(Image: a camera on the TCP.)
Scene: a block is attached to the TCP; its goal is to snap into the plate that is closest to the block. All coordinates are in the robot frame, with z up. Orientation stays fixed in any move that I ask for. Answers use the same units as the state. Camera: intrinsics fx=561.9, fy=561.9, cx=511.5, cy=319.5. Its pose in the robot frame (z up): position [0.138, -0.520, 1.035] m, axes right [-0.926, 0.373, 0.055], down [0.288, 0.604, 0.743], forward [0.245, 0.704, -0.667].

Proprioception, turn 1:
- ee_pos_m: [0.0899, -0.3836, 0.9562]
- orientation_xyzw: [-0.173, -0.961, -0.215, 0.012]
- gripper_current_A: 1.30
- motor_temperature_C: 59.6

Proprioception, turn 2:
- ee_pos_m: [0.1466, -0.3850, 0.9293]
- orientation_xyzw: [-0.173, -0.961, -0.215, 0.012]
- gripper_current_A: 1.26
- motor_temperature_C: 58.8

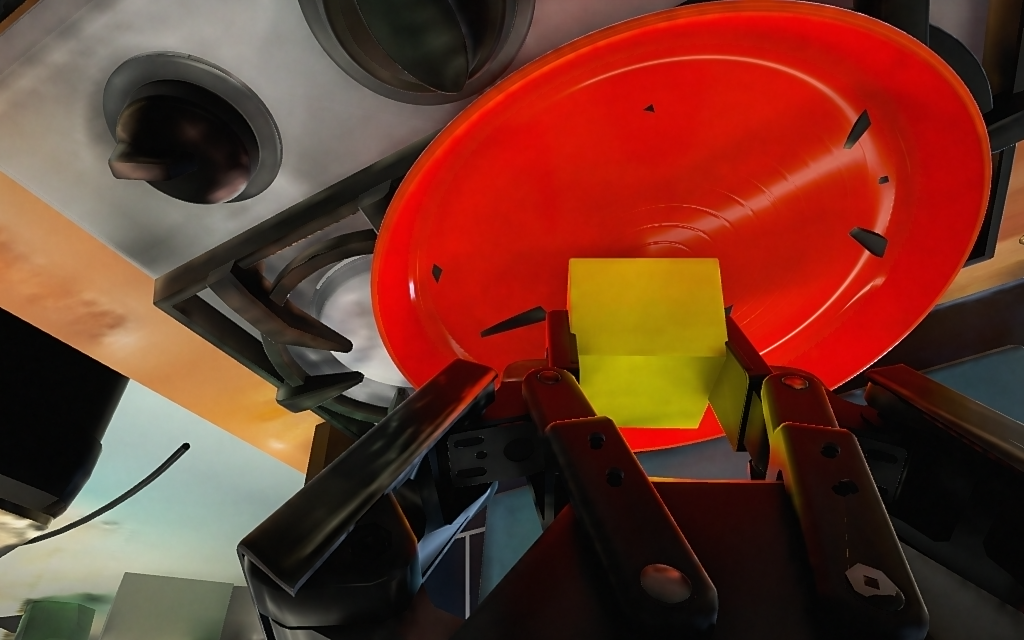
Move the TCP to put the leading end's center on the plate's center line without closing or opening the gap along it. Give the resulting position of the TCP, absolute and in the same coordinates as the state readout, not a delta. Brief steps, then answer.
Now at [0.1466, -0.3850, 0.9293]
Move by [-0.0074, 0.0144, 0.0000]
x: 0.1466 - 0.0074 = 0.1392
y: -0.3850 + 0.0144 = -0.3706
z: 0.9293 + 0.0000 = 0.9293
=> [0.1392, -0.3706, 0.9293]

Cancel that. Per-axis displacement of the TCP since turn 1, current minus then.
[0.0567, -0.0014, -0.0269]

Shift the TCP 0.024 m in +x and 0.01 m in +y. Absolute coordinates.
[0.1706, -0.3750, 0.9293]
